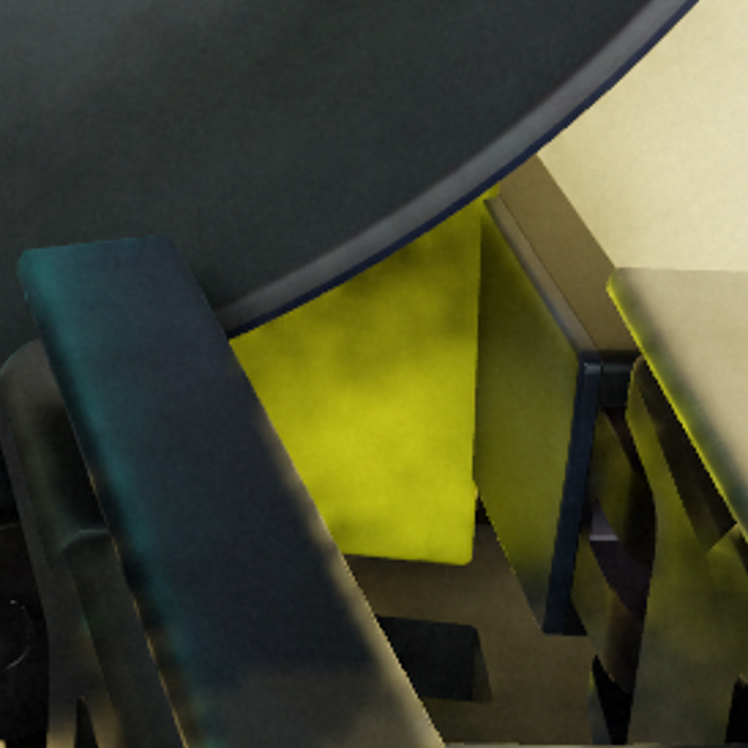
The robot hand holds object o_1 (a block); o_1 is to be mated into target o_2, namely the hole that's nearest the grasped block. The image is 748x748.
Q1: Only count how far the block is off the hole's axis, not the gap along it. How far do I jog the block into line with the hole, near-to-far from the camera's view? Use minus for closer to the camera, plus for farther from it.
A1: -6.0 mm

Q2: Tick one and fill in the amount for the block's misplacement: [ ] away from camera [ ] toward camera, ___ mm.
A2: Away from camera, 6.0 mm

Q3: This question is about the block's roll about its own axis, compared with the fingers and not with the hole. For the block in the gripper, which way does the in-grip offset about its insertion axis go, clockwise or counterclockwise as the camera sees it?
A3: clockwise
